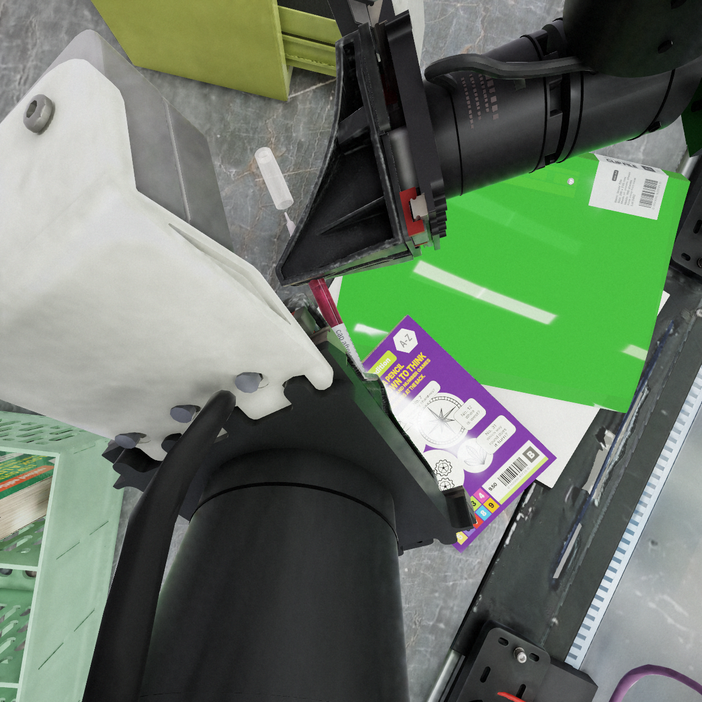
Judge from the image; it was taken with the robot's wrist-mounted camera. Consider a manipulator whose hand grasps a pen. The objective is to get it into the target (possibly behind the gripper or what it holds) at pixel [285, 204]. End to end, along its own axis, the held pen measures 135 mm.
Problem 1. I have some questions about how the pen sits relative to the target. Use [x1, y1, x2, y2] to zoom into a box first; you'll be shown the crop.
[230, 170, 330, 270]
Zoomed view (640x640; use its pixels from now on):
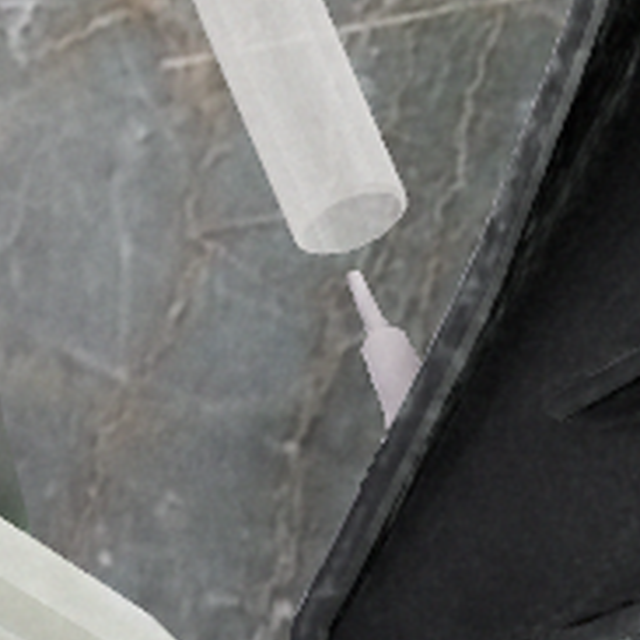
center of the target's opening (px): (352, 222)
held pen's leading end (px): (353, 274)
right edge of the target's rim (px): (401, 201)
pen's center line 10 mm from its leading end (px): (395, 369)
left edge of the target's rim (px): (303, 243)
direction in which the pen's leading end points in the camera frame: [-0.41, -0.91, 0.02]
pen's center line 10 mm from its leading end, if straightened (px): (394, 371)
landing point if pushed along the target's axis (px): (336, 234)
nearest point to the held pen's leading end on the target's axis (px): (369, 262)
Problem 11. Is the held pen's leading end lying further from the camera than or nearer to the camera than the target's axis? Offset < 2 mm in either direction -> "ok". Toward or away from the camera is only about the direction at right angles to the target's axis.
ok
